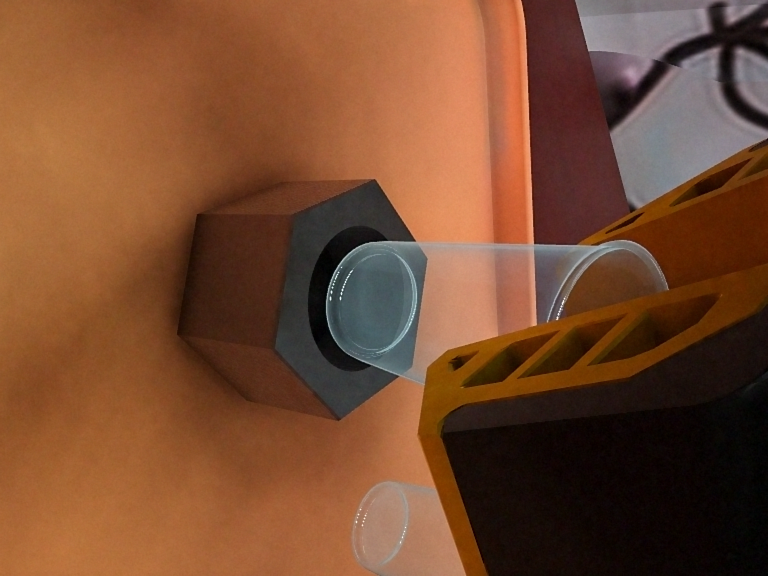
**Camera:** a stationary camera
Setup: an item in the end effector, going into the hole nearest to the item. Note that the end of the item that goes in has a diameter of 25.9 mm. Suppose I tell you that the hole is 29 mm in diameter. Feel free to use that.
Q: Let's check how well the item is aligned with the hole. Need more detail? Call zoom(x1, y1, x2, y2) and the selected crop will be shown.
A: zoom(240, 60, 630, 450)
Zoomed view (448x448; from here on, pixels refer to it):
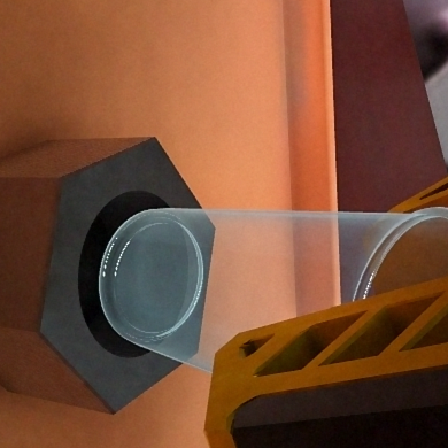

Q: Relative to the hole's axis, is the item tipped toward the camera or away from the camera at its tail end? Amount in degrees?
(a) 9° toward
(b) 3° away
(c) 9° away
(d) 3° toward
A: a

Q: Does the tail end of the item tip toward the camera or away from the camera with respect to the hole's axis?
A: toward

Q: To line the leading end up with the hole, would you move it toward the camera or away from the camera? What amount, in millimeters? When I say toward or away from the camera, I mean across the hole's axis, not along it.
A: 0.1 mm away

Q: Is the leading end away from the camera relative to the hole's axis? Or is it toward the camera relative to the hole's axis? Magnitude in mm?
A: 0.1 mm toward

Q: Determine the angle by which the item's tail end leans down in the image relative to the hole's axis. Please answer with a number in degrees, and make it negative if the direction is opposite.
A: +4

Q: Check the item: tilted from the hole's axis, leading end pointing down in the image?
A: no
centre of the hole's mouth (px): (137, 274)
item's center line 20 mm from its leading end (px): (236, 293)
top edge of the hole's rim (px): (144, 190)
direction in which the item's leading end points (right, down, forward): [-0.65, -0.12, 0.75]
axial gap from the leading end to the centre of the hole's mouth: 3.8 mm
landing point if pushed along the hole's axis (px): (136, 275)
